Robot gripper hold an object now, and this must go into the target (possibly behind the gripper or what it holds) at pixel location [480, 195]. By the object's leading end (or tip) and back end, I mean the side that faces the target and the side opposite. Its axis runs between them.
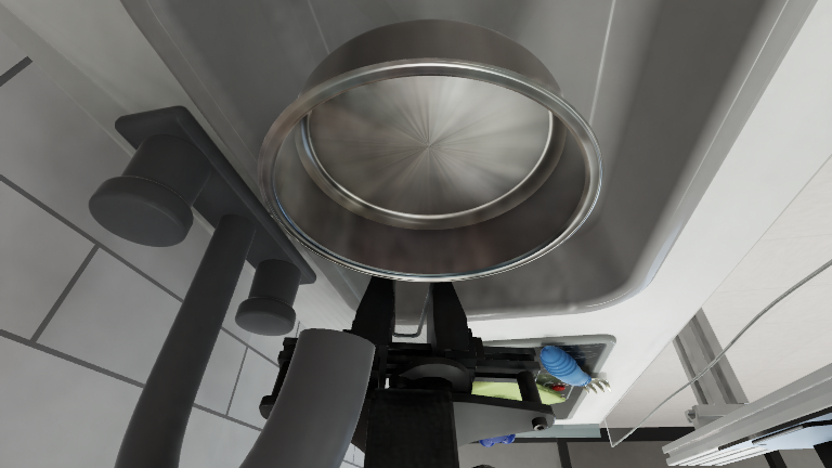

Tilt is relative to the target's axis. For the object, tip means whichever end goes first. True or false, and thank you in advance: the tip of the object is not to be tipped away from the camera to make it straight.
False

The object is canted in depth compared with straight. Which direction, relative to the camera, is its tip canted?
Toward the camera

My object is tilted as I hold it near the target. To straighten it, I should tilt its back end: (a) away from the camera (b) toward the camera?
b

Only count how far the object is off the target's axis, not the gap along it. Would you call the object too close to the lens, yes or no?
Yes

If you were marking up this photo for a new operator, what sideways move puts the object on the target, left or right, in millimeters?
Right, 17.8 mm

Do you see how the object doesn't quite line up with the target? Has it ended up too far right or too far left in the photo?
It's ended up too far left.
